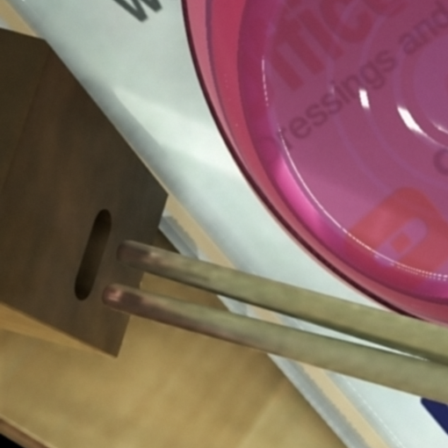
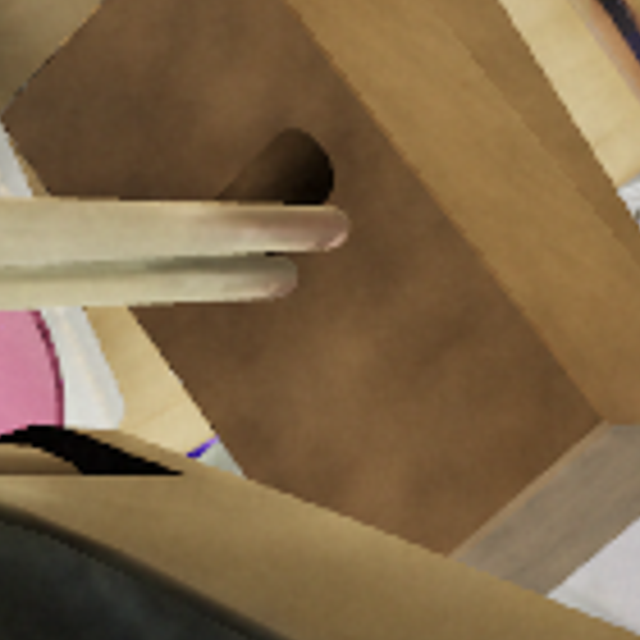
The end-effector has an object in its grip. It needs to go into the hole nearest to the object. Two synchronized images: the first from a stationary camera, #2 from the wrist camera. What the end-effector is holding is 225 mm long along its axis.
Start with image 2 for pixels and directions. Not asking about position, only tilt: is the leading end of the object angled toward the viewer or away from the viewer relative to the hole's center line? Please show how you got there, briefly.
If it were straight, the object would be seen about 31° from end-on
It's seen about 28° from end-on
Its back end leans 31 - 28 = 3° toward the viewer, so its leading end points away from the viewer
Answer: Away
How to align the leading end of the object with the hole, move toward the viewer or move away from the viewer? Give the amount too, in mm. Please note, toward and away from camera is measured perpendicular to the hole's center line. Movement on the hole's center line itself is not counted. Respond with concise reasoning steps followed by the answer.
Image 2: leading end at x=309, y=252, hole at x=268, y=200
Image 1: leading end at x=112, y=272, hole at x=93, y=254
Let g be the gap along the axis, d the offset away from image 2's camera, and s the offset downward in image 2
s ≈ 4.5 mm
In image 2 it looks -4.1 mm out along the axis: 0.52 g + 0.85 d - 0.01 s = -4.1
In image 1 it looks 3.2 mm out along the axis: 0.94 g + 0.26 d - 0.2 s = 3.2
Solving: g = 6.8 mm, d = -9.0 mm
Answer: Away, 9.0 mm
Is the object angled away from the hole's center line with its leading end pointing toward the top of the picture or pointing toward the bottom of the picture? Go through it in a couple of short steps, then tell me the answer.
Leading end at x=309, y=252
30 mm back along its center line: x=138, y=253
If it were straight, that would be at x=124, y=242
The difference has a component of 10.4 px toward the bottom of the picture
At about 12.13 px/mm, that's 10.4 / 12.13 = 0.9 mm
Its back end leans asin(0.9 / 30) = 2° that way, so its leading end points toward the top of the picture
Answer: Up
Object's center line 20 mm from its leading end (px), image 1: x=239, y=307
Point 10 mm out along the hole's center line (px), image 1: x=154, y=271
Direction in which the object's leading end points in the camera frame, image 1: [-0.96, -0.27, 0.06]
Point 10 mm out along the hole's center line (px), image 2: x=212, y=195
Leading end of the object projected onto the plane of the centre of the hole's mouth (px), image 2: x=347, y=254
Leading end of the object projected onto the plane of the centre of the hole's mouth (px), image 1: x=68, y=260
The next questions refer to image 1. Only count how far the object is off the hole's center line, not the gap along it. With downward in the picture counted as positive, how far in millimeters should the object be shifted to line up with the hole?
-1.8 mm
